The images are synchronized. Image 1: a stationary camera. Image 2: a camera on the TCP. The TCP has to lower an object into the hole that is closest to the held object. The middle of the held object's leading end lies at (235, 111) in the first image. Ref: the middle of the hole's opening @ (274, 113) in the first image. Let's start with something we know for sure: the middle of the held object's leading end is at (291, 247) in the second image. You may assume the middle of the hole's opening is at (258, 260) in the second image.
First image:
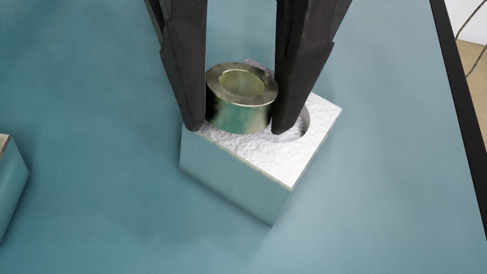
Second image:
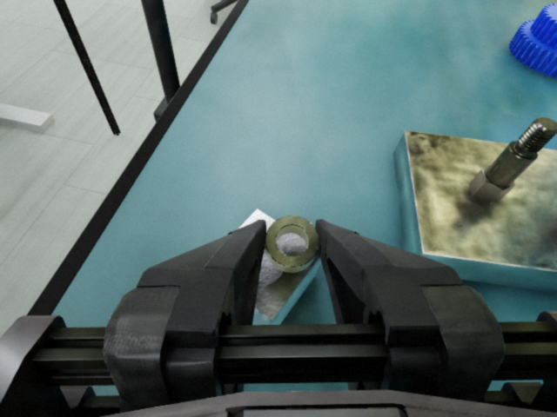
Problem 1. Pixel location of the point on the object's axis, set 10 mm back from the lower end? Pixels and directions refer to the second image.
(292, 241)

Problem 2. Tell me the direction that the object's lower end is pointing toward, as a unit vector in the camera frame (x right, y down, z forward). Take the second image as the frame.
[-0.02, 0.39, 0.92]

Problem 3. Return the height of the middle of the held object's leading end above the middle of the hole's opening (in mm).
5.7 mm

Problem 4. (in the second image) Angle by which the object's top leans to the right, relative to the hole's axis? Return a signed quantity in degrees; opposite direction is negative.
-1.5

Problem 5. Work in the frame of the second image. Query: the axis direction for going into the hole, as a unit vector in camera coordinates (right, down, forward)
[-0.07, 0.57, 0.82]

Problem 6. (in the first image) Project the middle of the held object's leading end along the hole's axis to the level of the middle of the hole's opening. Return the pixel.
(233, 121)

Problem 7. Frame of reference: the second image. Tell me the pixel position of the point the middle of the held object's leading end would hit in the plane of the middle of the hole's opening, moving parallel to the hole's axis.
(289, 253)

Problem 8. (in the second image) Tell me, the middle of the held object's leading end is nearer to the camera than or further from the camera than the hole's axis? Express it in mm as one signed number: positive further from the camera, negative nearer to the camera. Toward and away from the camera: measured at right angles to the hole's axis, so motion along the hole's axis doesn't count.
6.3

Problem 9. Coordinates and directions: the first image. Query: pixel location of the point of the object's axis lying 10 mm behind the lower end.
(241, 87)

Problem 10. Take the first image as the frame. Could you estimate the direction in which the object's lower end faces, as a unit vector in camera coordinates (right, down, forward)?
[-0.19, 0.74, 0.64]

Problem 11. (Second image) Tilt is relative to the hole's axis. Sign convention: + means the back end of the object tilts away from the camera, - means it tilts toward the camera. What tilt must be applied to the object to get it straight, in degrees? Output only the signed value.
+12.0

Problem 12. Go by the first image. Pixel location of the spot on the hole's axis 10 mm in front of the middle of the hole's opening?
(281, 95)

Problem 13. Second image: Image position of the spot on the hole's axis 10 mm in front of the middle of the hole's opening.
(258, 251)

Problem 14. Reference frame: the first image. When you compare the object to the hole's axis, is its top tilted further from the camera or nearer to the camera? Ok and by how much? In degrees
Further, 12.0°

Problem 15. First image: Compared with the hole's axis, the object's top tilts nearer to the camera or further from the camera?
Further
